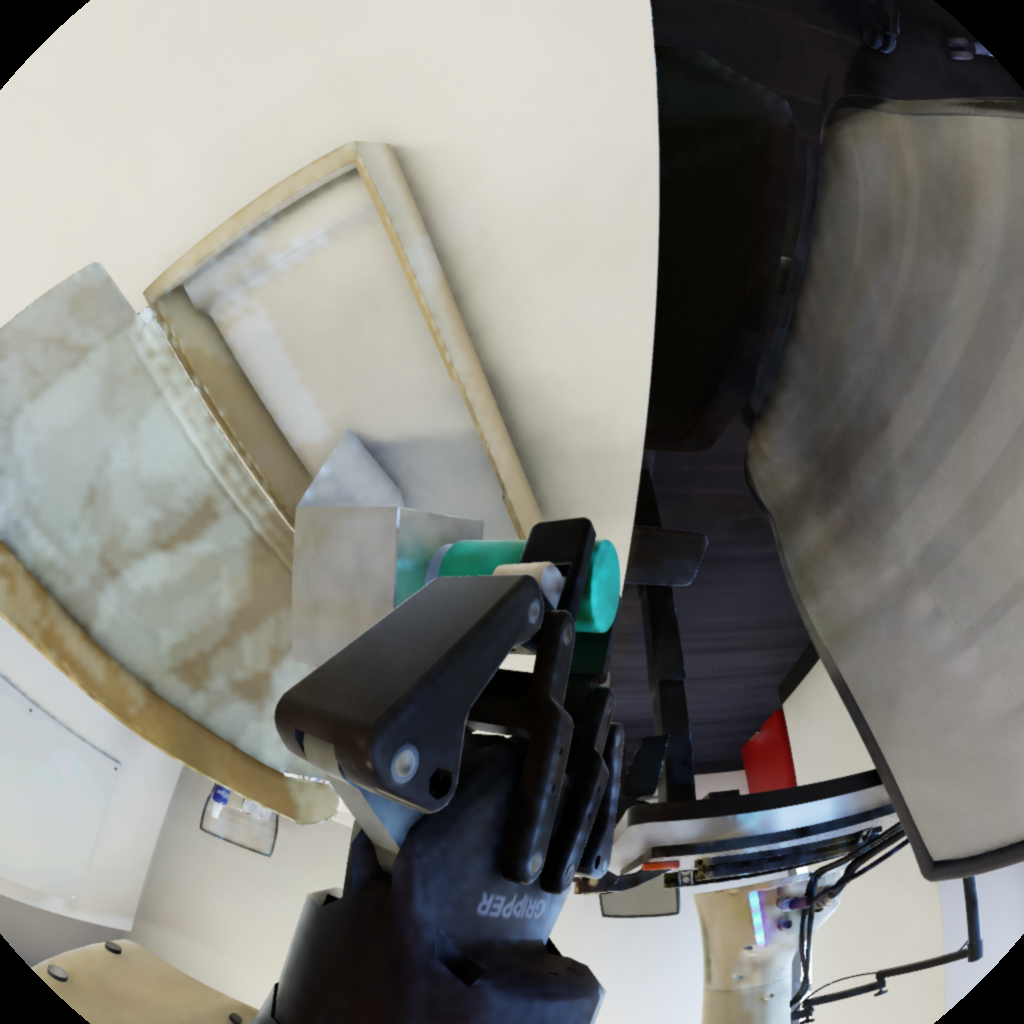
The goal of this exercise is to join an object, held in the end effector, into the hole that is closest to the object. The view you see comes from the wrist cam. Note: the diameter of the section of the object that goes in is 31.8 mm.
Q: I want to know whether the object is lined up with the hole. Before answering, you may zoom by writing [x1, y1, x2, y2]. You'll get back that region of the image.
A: [400, 450, 700, 750]
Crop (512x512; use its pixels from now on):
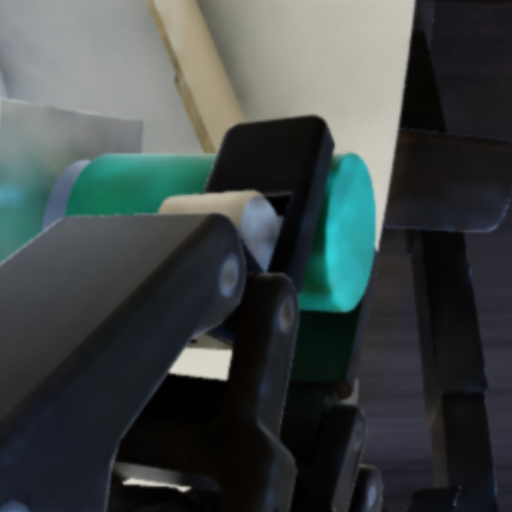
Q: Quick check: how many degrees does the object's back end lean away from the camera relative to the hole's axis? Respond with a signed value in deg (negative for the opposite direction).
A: -5
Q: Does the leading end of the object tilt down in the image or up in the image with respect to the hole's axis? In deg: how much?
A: 1 degree down
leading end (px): (106, 221)
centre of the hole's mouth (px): (82, 229)
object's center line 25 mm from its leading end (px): (200, 227)
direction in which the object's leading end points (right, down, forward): [-0.86, 0.03, 0.50]
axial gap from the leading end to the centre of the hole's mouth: 0.65 cm
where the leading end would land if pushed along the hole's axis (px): (82, 219)
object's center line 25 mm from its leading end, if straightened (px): (205, 229)
